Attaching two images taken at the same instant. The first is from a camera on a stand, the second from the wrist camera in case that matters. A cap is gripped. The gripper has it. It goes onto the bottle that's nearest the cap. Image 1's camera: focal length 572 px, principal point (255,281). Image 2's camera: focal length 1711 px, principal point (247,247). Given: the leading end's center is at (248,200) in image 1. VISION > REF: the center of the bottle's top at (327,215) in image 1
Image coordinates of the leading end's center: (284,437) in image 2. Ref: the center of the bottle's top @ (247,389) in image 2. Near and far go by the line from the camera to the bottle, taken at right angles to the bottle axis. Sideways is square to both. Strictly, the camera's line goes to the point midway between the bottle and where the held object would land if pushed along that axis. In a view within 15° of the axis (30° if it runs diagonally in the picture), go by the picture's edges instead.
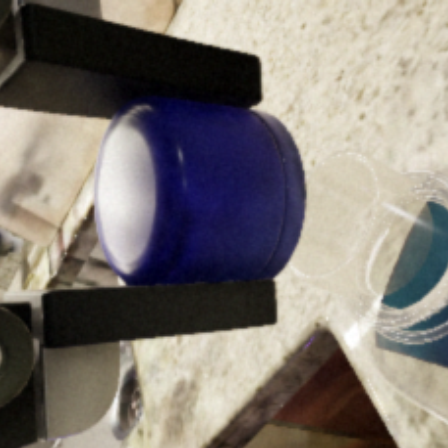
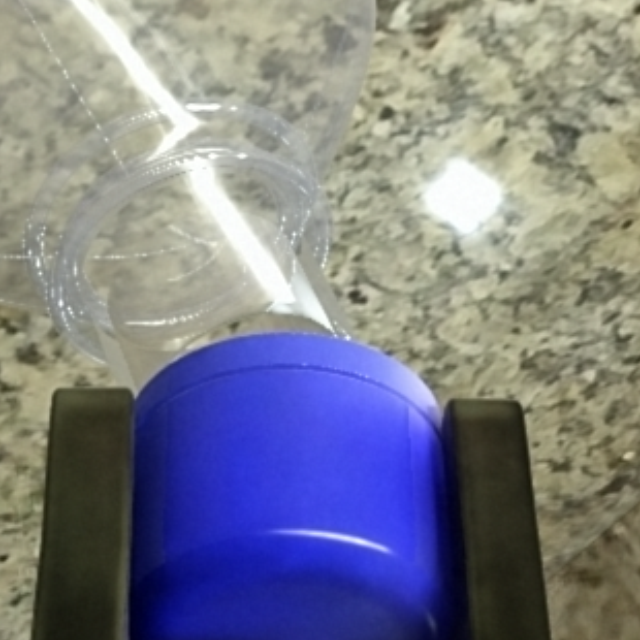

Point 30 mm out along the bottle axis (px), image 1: (184,149)
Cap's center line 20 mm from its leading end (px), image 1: (144,196)
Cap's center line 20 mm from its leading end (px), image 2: (286,615)
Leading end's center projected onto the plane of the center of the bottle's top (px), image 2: (242,345)
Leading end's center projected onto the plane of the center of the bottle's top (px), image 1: (301,223)
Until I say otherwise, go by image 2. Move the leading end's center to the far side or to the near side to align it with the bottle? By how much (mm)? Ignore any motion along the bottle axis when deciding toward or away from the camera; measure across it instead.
Far side, 7 mm
